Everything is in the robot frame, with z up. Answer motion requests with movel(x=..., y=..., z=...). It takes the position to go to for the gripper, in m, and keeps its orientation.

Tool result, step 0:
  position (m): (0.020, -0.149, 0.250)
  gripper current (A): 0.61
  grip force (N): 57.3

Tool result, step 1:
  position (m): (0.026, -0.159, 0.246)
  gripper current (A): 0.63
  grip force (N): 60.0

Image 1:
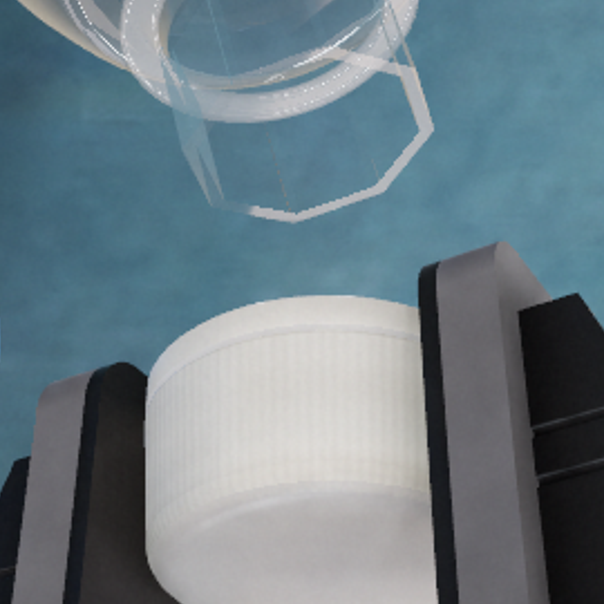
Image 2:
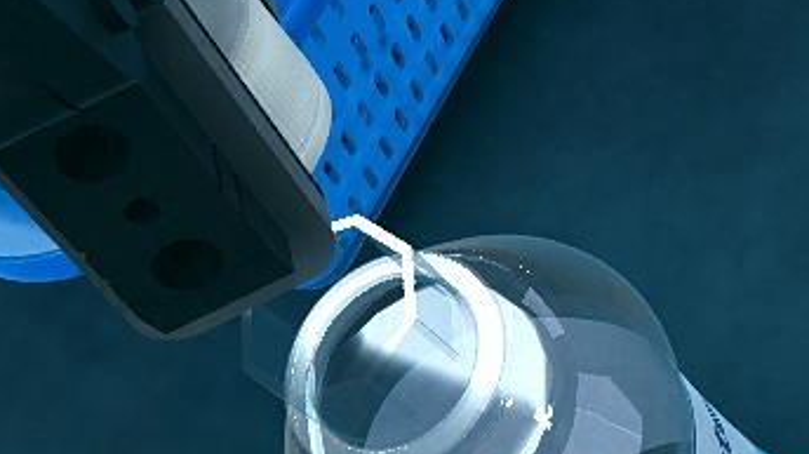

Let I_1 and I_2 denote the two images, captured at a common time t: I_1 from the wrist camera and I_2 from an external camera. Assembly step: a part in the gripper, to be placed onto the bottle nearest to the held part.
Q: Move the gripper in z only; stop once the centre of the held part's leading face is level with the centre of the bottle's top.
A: movel(x=0.026, y=-0.159, z=0.218)
